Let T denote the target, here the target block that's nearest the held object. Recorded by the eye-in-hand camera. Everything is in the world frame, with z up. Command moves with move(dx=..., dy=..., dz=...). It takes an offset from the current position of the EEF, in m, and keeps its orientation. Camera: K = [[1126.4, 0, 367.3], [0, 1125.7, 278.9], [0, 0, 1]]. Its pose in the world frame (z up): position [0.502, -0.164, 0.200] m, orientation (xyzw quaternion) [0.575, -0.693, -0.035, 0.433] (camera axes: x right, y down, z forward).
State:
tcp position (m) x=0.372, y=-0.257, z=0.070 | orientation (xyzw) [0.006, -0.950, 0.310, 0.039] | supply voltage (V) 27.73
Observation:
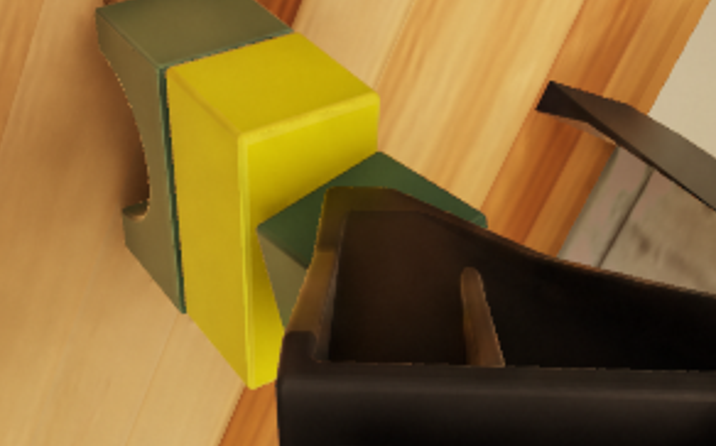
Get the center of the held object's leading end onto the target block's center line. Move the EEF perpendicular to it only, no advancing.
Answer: move(dx=-0.002, dy=0.003, dz=0.000)

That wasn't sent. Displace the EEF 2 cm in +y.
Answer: move(dx=0.000, dy=0.020, dz=0.000)
